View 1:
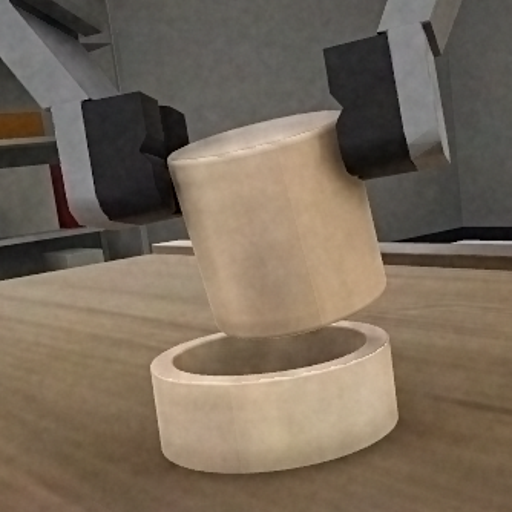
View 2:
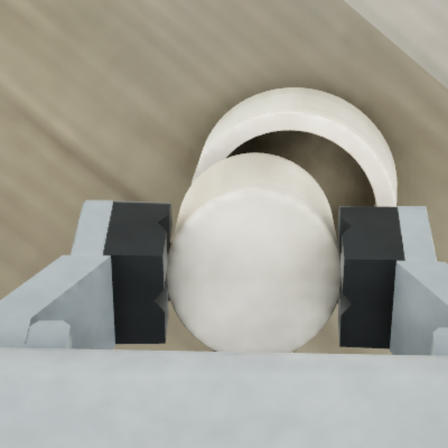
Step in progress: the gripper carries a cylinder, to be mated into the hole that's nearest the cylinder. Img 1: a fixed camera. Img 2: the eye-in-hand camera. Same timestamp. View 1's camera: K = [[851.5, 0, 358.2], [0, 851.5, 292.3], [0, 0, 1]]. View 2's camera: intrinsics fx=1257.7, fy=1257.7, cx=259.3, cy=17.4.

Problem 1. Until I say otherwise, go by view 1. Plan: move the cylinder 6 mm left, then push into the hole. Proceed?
Not yet. Swing the cylinder's tail end 8° right and 9° away from the camera, pivoting on its leading end. Then make that move, and guide it straight in.
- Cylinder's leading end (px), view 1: [302, 303]
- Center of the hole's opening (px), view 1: [271, 348]
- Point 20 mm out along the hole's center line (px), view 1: [256, 231]
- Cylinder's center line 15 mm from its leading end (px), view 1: [279, 218]
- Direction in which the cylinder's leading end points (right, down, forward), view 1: [0.22, 0.92, 0.32]
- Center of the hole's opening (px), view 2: [291, 211]
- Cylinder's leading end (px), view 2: [255, 228]
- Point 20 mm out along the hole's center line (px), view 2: [282, 259]
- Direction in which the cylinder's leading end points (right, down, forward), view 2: [0.00, -0.11, 0.99]
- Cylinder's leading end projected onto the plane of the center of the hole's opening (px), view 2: [259, 211]
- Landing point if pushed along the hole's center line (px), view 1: [307, 345]

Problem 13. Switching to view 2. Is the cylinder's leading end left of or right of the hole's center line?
Left

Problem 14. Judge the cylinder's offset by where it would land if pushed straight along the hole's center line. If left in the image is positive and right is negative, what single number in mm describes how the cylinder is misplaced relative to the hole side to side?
+6 mm
